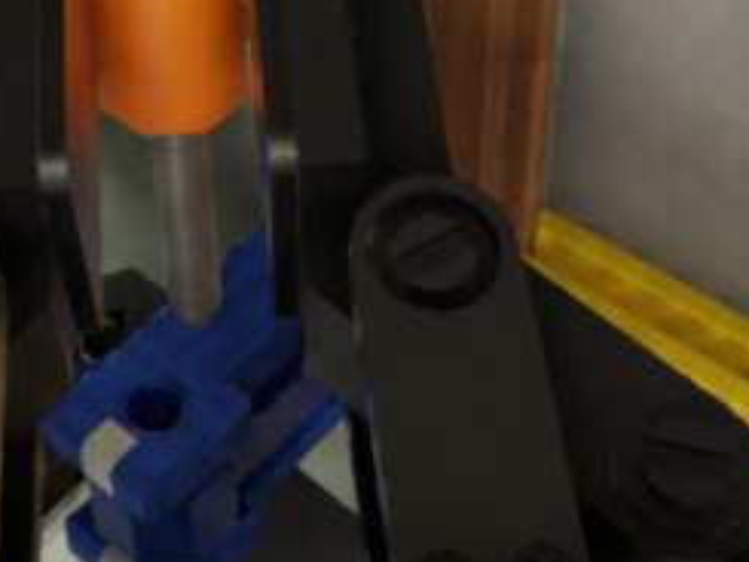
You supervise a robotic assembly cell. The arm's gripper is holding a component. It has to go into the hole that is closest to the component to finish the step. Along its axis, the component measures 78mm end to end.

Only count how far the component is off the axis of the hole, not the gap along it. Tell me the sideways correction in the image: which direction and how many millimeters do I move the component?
Left, 6 mm
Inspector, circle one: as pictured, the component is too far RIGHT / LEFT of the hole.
Right
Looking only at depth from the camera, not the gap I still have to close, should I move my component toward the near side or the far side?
Toward the far side.
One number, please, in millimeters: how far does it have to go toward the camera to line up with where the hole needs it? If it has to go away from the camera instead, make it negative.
-2 mm
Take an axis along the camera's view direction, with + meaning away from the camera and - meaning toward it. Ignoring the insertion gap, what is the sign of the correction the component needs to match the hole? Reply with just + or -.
+
